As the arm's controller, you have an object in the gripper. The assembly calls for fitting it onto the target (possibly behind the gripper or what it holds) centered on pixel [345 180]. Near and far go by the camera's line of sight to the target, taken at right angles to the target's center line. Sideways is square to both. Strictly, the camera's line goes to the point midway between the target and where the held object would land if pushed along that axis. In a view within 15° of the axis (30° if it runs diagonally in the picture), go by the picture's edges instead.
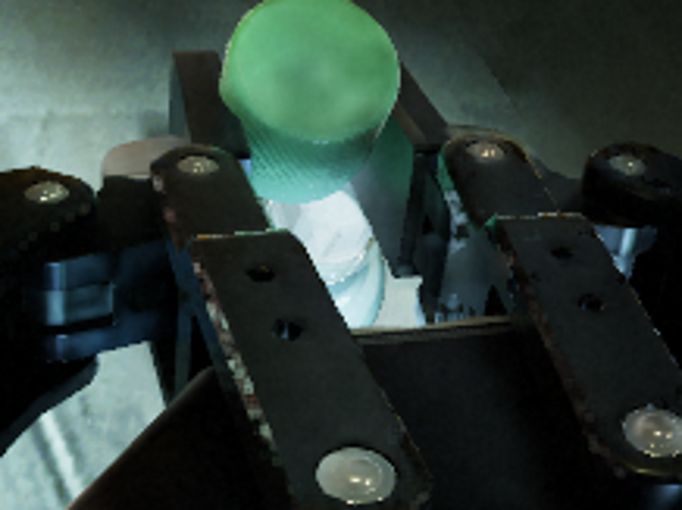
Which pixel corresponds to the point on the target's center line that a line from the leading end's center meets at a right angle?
(373, 132)
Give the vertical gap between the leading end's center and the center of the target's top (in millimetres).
21.7 mm
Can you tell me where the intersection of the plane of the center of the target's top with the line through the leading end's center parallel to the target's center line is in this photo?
(271, 179)
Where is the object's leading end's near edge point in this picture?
(256, 196)
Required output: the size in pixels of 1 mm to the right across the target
5.5
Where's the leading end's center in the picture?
(290, 132)
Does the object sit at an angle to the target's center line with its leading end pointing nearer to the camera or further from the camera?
nearer
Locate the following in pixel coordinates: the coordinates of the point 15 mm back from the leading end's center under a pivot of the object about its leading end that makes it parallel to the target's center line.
(306, 92)
